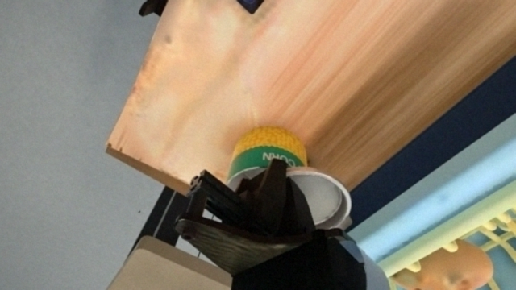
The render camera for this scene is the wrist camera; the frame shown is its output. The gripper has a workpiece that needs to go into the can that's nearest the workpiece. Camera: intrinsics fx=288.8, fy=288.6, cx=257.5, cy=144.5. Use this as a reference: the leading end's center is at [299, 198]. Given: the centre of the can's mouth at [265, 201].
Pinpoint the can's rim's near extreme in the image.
[265, 168]

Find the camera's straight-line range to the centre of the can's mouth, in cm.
20.2 cm

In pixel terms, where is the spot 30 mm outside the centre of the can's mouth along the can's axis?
[262, 237]

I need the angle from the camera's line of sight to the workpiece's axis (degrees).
46

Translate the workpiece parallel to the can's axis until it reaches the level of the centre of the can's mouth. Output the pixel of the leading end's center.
[299, 194]

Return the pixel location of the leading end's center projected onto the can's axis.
[265, 205]

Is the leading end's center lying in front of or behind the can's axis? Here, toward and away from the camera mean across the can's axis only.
in front

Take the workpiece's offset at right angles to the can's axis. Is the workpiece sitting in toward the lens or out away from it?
in

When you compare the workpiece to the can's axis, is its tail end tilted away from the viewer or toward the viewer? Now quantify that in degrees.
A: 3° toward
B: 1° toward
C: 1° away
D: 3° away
D

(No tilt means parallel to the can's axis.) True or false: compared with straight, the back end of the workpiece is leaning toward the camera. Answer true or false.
false
